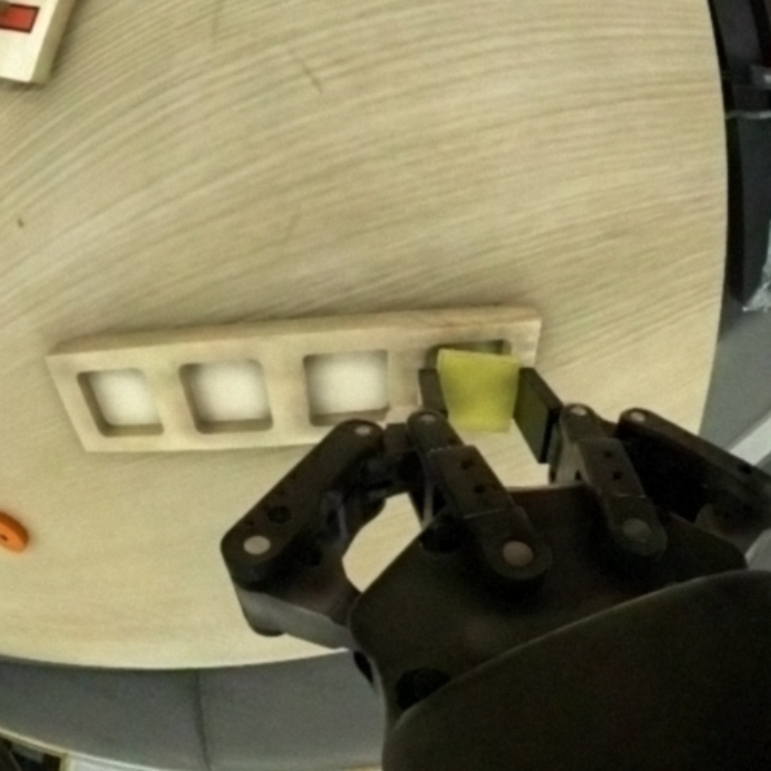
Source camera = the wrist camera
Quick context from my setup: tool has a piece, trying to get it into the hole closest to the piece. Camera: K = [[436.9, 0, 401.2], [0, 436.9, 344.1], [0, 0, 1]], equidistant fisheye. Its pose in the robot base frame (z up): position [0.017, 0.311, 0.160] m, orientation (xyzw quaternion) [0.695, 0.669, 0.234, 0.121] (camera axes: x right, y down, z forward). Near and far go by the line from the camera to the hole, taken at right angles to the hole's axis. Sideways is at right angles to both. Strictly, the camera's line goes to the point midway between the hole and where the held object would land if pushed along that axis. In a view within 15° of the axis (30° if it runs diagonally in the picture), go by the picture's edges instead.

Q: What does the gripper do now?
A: Swing the piece's rear end 17° further from the camera, pivoting on its leading end. Roll it 8° anticlockwise, as seen from its rear end. Shift the piece 2 mm further from the camera. Then push it straight in.

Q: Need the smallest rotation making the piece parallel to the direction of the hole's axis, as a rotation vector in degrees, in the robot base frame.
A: [-6, 16, 0]

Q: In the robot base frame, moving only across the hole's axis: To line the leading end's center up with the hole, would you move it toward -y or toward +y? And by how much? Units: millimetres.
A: +y, 2 mm

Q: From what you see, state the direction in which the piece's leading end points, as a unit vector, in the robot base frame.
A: [0.28, 0.11, -0.95]

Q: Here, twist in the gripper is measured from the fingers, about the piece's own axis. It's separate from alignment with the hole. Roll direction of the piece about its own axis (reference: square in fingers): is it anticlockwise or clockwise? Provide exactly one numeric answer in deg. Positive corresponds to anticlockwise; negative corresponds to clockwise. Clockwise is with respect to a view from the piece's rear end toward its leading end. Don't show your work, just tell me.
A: -7
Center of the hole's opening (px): (469, 379)
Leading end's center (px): (472, 387)
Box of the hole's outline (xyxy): [426, 338, 513, 417]
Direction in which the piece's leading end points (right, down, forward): [-0.05, -0.22, 0.97]
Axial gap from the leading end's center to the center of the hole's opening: 9 mm
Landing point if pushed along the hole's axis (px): (466, 375)
